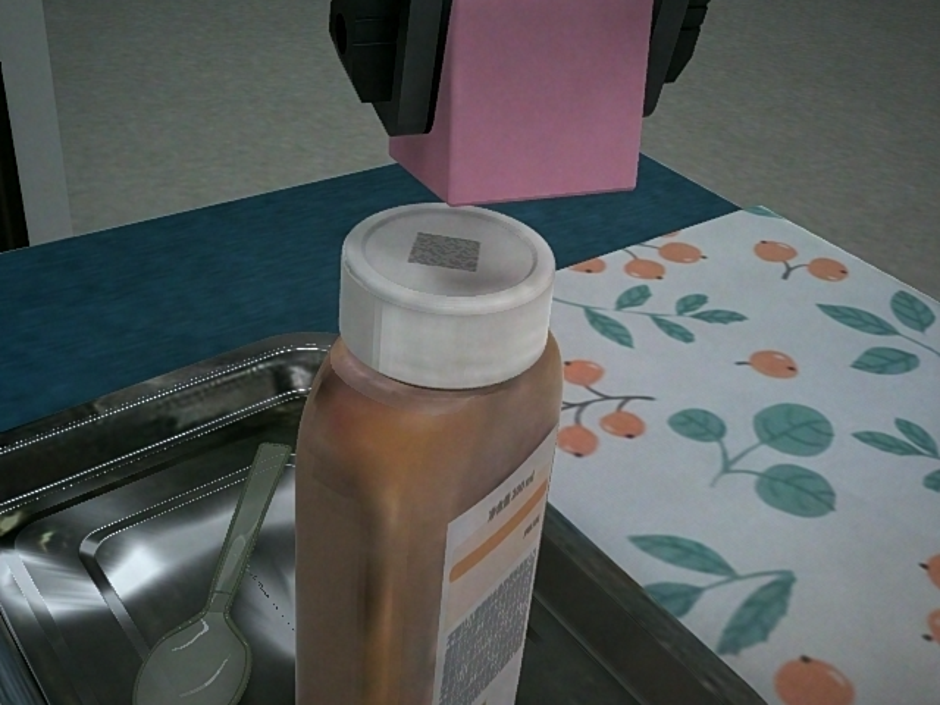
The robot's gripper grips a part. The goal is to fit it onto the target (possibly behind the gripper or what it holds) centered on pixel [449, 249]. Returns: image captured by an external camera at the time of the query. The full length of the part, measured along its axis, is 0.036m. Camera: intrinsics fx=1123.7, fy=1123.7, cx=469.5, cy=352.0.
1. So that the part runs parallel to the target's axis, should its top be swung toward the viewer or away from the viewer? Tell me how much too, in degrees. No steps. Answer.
9° toward

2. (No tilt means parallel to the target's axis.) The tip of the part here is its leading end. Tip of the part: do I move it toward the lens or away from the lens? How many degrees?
Away from the lens, 9°

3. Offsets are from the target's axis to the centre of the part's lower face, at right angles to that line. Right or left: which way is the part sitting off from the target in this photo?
right

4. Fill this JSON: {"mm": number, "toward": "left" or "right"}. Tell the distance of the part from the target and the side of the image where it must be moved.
{"mm": 9.6, "toward": "left"}

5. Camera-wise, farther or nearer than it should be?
Nearer

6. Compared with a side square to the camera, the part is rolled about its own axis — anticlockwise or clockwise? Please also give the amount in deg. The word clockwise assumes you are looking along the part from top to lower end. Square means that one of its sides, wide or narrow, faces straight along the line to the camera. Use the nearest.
24° anticlockwise

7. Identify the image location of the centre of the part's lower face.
(509, 172)

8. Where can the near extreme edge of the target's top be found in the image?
(442, 306)

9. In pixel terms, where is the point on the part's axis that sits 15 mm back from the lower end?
(513, 88)

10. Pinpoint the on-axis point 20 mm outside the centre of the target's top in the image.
(457, 152)

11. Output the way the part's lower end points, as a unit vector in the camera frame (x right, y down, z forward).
[-0.03, 0.91, 0.42]

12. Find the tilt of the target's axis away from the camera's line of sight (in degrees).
61

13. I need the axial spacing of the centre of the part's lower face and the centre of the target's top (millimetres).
18.2

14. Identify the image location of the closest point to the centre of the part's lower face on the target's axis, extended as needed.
(457, 161)

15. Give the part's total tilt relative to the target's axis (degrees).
10
